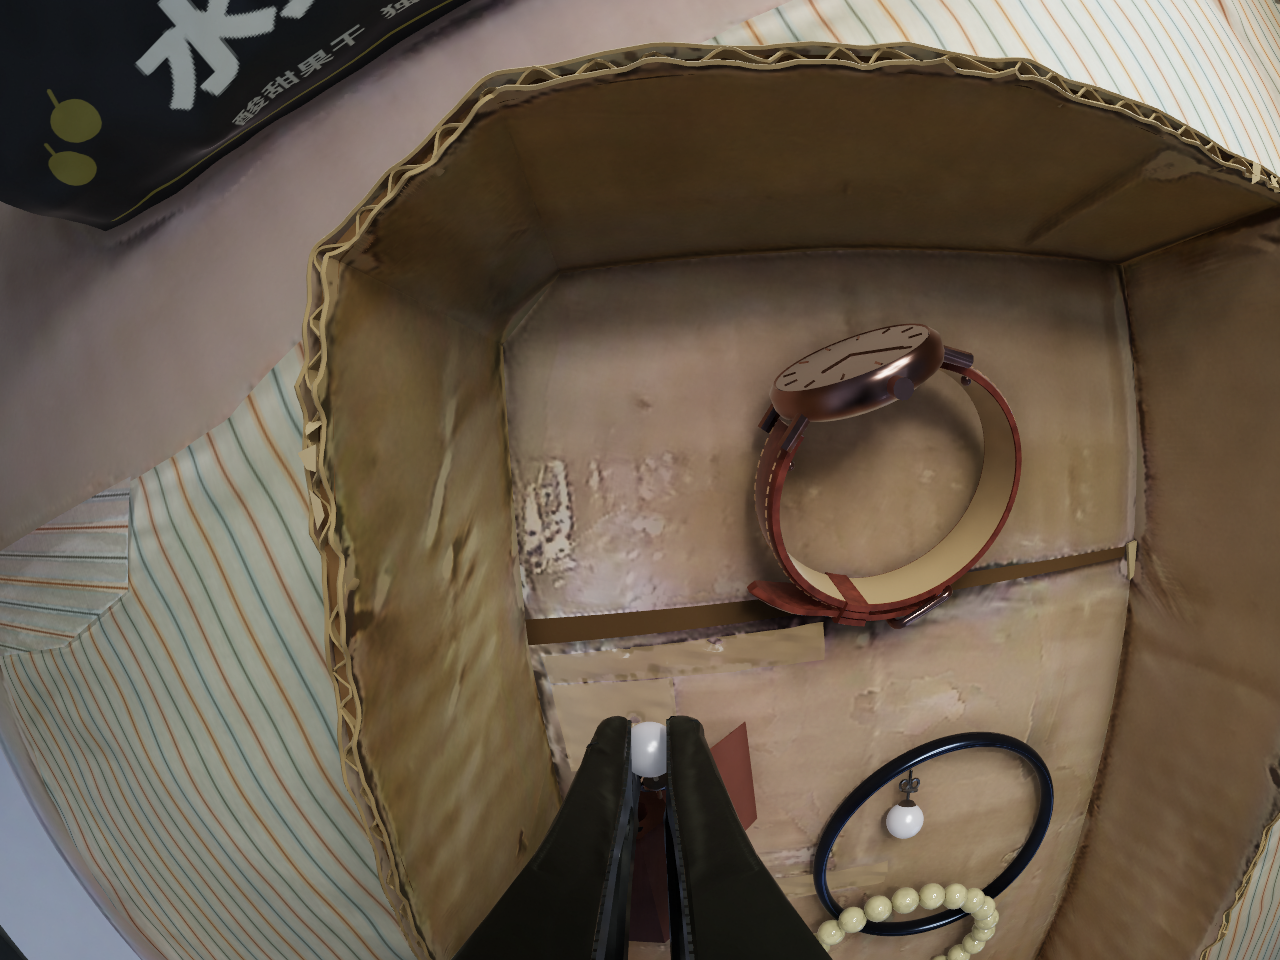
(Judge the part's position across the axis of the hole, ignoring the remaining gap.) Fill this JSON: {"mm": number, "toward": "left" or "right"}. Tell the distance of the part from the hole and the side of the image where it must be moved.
{"mm": 6.7, "toward": "left"}

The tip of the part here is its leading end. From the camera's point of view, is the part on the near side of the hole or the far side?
The near side.

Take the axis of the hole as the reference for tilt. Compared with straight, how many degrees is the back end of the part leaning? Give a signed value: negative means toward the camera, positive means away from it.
-16°

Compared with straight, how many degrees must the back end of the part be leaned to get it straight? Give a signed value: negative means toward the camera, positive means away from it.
+16°

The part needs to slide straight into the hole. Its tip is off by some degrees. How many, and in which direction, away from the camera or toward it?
16 degrees, away from the camera.
